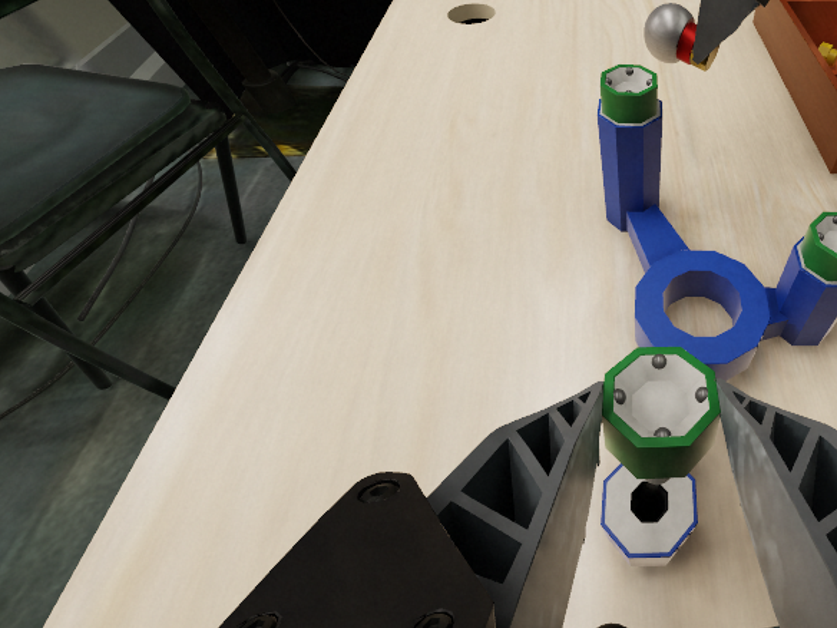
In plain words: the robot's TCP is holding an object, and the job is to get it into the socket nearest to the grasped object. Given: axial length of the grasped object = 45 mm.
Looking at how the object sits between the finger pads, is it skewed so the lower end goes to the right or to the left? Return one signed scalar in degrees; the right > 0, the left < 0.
0

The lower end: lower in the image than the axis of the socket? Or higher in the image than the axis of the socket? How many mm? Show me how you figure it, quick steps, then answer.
Lower end at (657, 470), socket at (649, 501)
Gap along the axis ≈ 32.7 mm
Pushed straight in, it lands at (654, 490)
Its miss has a component of 10.6 px toward the top of the picture
Scale that way ≈ 2.89 px/mm
Offset = 10.6 / 2.89 = 3.7 mm
Final answer: 3.7 mm higher

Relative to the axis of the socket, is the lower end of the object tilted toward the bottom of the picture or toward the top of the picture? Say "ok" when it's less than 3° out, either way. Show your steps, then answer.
Lower end at (657, 470)
30 mm back along its center line: (659, 422)
If it were straight, that would be at (659, 443)
The difference has a component of 22.0 px toward the top of the picture
At about 3.67 px/mm, that's 22.0 / 3.67 = 6.0 mm
Its upper end leans asin(6.0 / 30) = 12° that way, so its lower end points toward the bottom of the picture
Final answer: down
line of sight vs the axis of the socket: 10°
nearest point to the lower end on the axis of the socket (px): (650, 482)
